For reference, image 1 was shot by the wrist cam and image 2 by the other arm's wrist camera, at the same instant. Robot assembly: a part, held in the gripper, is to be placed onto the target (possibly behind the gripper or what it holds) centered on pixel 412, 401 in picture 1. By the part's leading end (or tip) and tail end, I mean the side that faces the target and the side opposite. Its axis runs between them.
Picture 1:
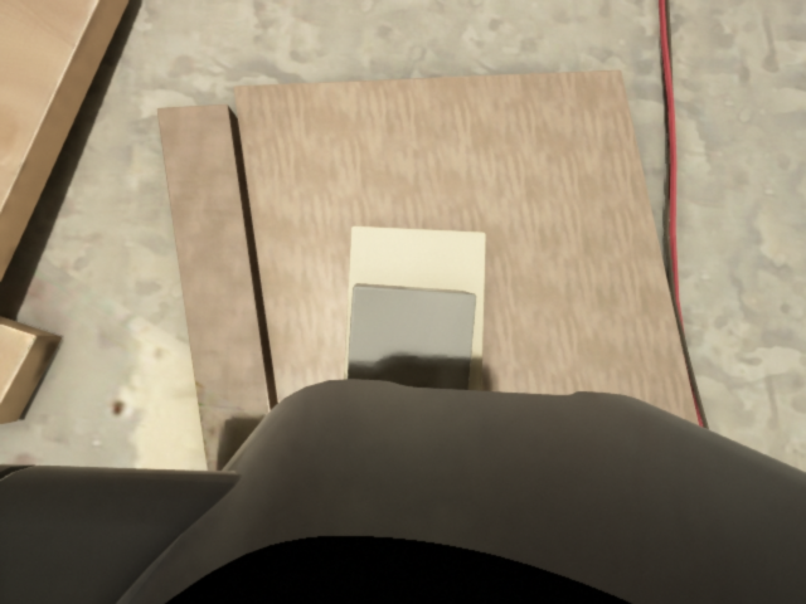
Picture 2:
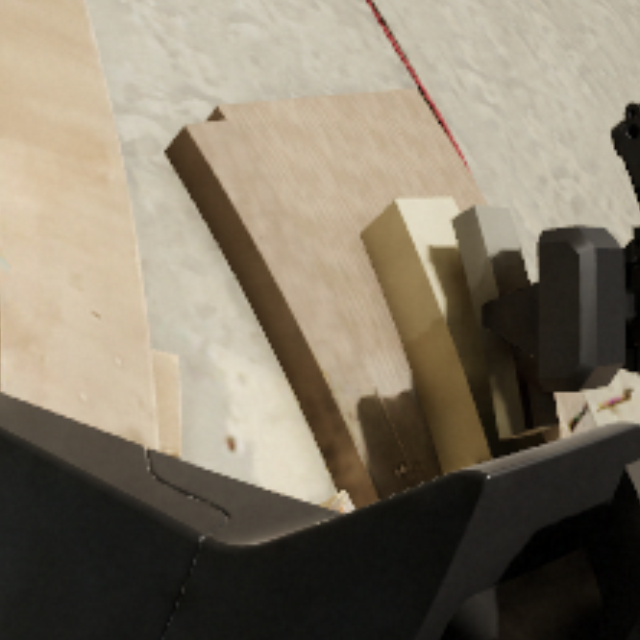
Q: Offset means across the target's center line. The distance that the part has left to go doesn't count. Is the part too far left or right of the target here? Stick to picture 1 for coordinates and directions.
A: left
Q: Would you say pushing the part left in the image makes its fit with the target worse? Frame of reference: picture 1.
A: Yes
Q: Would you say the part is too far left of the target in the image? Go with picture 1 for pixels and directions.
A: Yes
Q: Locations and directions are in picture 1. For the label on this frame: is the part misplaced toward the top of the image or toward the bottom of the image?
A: Bottom
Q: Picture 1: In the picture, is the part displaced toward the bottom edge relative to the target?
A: Yes
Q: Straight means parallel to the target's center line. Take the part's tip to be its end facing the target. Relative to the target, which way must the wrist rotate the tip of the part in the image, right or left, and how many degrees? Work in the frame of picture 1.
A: Right, 4 degrees
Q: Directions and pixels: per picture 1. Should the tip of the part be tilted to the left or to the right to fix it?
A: The tip should be tilted to the right.
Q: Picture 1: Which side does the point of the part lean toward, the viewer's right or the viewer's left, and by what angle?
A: The viewer's left, 4°
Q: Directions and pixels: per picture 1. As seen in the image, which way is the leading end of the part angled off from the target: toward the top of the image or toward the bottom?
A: top
